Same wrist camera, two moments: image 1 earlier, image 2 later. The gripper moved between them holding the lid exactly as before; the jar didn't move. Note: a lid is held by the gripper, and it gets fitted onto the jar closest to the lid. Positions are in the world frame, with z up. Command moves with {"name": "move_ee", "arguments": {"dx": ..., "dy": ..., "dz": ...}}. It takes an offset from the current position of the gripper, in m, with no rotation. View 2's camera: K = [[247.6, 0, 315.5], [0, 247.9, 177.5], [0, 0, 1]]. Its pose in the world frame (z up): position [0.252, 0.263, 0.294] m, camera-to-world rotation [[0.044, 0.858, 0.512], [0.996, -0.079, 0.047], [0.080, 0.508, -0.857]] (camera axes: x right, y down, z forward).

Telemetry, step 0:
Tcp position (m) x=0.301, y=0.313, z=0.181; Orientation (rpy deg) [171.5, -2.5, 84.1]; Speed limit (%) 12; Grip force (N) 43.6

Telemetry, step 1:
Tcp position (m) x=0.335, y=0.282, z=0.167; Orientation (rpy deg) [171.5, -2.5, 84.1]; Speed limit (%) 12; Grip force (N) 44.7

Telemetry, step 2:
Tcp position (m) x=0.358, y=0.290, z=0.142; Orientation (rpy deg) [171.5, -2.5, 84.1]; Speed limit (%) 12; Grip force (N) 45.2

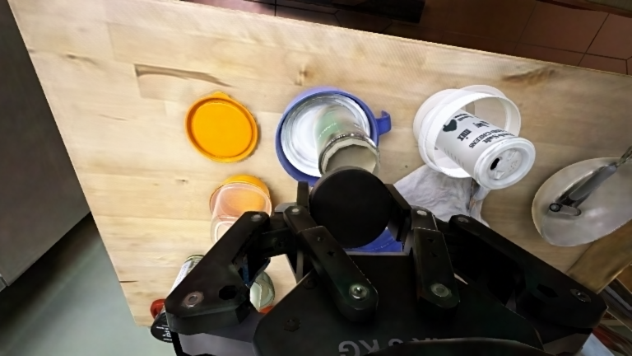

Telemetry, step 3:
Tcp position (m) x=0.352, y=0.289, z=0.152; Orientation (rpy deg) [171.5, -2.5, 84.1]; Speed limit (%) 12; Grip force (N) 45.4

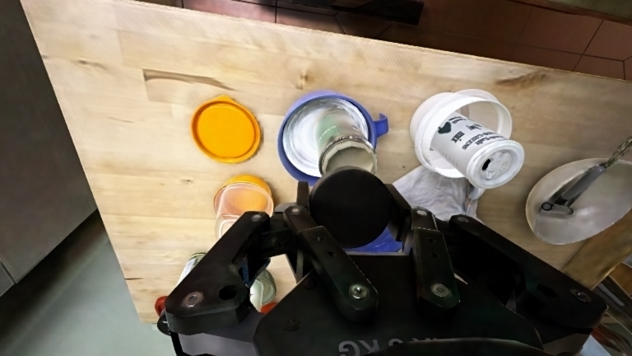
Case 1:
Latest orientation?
[171.5, -2.5, 84.1]
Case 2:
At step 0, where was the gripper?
x=0.301, y=0.313, z=0.181
